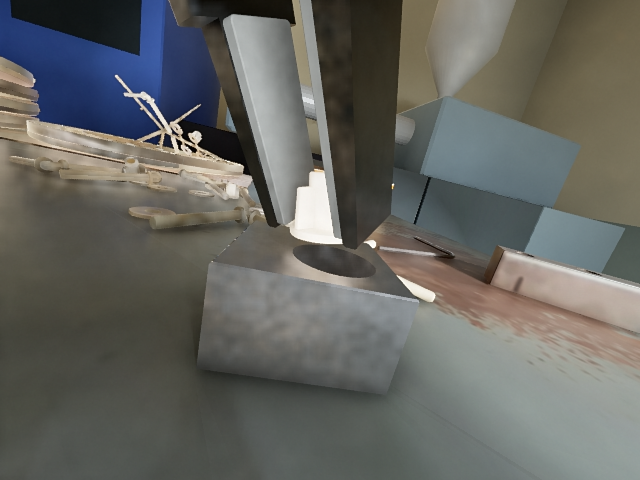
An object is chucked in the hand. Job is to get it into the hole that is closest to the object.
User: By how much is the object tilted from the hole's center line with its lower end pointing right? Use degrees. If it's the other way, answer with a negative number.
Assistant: 10
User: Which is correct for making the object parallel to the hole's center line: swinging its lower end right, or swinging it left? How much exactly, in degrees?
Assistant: 10 degrees left
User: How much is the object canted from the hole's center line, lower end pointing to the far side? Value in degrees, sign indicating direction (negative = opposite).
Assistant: 3
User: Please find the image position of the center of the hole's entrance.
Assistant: (334, 258)
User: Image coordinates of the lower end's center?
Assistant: (327, 232)
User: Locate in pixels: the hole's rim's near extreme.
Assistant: (331, 274)
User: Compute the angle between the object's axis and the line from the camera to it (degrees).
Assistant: 75
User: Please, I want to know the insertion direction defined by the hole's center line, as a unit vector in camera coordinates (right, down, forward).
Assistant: [-0.22, 0.94, 0.25]
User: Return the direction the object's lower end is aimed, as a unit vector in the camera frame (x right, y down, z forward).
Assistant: [-0.04, 0.96, 0.29]
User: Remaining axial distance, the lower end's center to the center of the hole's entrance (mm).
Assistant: 8.0 mm
